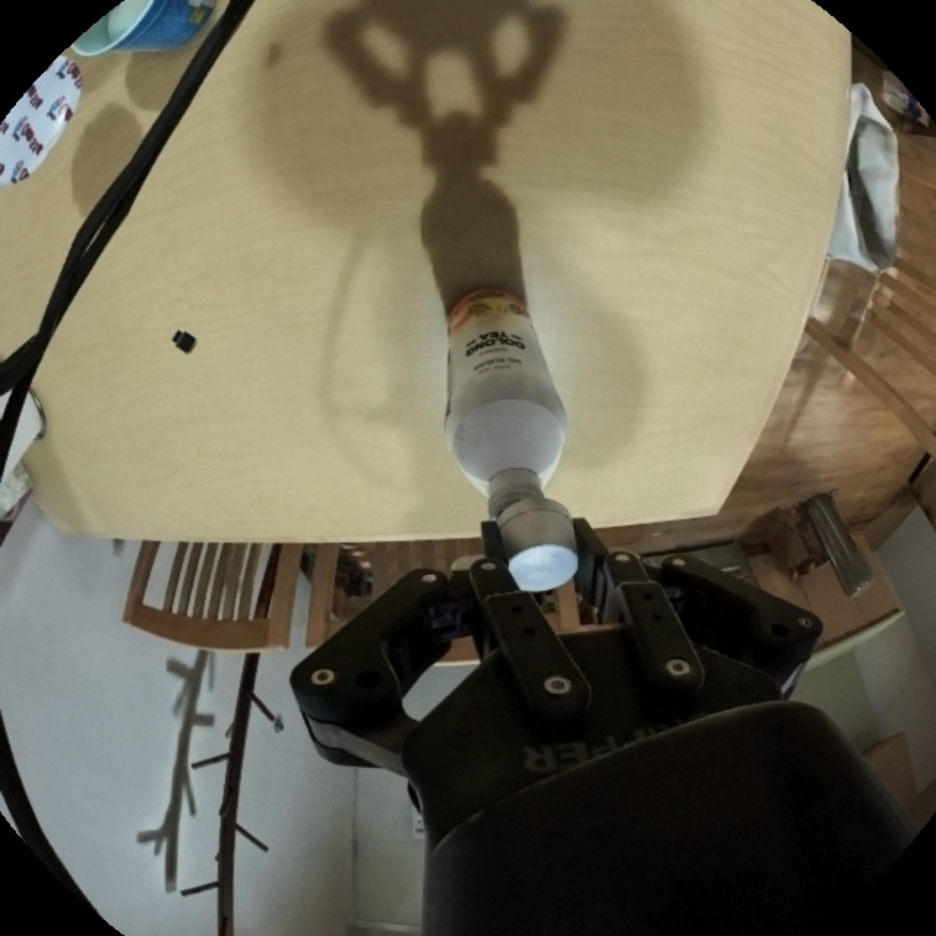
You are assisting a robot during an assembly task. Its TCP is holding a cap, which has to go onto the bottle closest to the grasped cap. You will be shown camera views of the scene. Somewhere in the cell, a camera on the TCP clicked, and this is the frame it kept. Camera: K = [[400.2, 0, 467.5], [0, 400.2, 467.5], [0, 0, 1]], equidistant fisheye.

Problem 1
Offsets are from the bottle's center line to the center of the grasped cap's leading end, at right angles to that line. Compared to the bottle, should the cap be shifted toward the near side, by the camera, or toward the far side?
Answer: Toward the far side, 6.5 mm.
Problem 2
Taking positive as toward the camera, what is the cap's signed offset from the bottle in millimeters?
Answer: +6.5 mm
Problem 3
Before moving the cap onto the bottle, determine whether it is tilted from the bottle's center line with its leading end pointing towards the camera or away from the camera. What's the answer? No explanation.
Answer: Away
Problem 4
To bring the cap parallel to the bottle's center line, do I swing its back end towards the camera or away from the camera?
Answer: Away
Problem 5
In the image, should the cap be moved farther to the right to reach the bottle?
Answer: No
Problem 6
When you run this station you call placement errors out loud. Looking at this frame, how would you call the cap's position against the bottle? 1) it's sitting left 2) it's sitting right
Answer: 2
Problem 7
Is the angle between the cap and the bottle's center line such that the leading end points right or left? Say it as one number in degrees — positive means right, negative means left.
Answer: -2
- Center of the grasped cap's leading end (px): [533, 526]
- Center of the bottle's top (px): [519, 522]
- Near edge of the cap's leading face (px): [529, 498]
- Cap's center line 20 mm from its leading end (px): [540, 563]
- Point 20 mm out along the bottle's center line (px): [524, 561]
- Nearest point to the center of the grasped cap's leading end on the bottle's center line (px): [521, 537]
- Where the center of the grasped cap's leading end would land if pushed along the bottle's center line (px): [531, 511]
